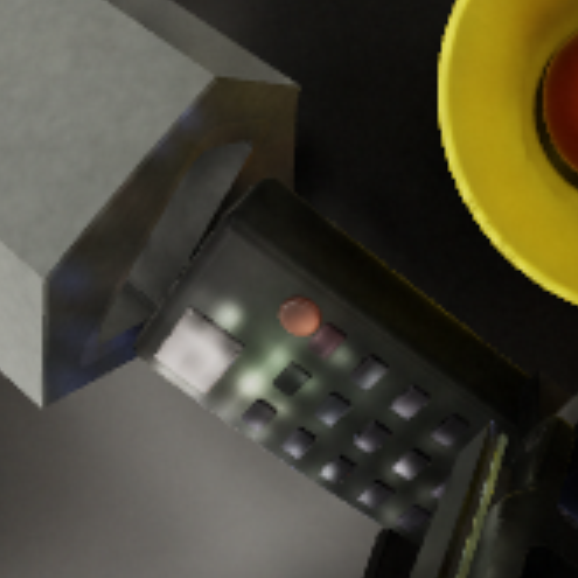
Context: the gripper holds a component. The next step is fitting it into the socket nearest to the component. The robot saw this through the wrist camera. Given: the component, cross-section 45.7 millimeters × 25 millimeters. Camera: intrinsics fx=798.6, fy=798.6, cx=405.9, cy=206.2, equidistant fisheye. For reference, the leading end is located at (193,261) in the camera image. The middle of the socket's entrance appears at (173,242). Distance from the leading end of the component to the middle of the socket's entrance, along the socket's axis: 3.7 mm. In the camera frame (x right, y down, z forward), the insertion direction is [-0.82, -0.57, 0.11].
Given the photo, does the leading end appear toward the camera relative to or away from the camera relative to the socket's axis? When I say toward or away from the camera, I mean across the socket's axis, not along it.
away
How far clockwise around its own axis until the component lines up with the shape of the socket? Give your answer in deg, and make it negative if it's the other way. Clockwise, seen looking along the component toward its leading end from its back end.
13
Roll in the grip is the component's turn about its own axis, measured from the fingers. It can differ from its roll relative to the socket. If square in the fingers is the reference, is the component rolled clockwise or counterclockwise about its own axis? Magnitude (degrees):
counterclockwise, 13°
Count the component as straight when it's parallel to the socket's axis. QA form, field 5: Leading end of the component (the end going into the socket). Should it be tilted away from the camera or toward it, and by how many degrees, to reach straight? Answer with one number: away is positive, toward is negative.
14°
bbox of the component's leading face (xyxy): [131, 176, 259, 345]
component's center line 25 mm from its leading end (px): (286,332)
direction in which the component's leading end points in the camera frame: [-0.78, -0.62, -0.12]
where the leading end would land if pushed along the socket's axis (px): (180,251)
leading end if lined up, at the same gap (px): (187,252)
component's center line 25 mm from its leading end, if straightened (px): (287,331)
